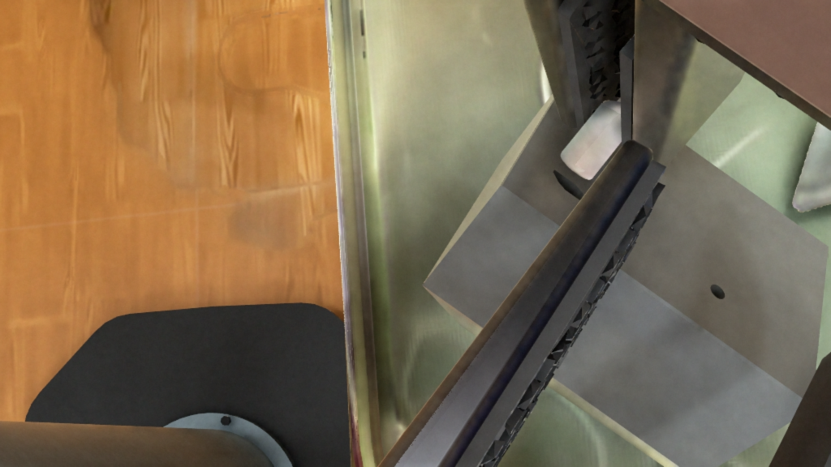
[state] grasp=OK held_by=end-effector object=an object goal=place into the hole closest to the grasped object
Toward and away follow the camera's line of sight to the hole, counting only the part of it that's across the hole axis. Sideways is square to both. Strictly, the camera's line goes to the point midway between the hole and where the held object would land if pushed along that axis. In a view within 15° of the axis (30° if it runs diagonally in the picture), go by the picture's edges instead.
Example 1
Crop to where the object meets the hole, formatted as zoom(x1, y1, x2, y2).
zoom(500, 70, 640, 210)
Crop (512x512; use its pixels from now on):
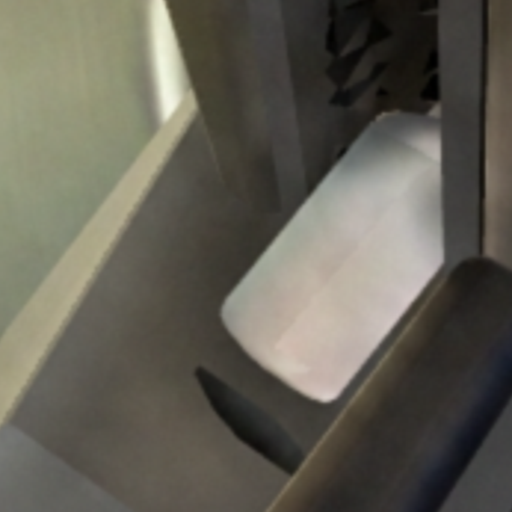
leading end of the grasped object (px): [266, 365]
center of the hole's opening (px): [256, 428]
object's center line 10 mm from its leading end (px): [381, 226]
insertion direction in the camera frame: [-0.42, 0.58, 0.69]
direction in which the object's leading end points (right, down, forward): [-0.41, 0.60, 0.69]
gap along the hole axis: 3.7 mm
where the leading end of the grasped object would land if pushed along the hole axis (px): [225, 413]
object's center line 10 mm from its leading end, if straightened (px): [383, 229]
